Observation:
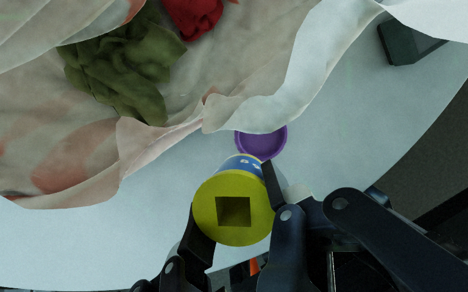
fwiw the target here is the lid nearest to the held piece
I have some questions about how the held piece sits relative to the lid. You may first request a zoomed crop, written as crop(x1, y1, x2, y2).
crop(150, 60, 320, 230)
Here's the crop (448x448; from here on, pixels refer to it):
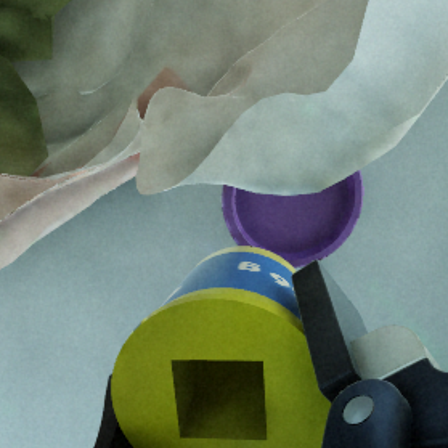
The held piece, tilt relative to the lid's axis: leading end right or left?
Right
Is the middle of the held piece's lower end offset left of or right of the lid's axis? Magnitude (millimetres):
21.5 mm left
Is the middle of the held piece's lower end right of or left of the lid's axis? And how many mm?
21.5 mm left
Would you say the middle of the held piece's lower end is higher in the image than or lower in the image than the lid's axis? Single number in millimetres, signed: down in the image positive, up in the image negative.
25.2
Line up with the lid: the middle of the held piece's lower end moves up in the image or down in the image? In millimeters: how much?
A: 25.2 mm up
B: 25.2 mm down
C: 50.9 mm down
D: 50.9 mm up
A
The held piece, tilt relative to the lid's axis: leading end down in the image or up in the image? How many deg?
4.5° up
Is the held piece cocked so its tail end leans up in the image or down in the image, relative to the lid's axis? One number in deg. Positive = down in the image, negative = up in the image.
4.5
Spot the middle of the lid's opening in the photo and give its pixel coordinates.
[294, 199]
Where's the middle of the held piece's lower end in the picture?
[244, 304]
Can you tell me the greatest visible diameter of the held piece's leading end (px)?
126
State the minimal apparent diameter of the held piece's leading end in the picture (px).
115
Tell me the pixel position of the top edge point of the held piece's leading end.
[245, 244]
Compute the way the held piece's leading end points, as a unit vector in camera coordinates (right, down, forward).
[0.13, -0.32, 0.94]
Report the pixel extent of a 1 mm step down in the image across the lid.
2.8
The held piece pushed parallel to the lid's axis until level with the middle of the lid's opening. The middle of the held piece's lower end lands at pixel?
[232, 269]
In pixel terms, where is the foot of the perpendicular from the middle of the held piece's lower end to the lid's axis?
[319, 220]
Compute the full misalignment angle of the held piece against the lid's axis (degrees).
13.2
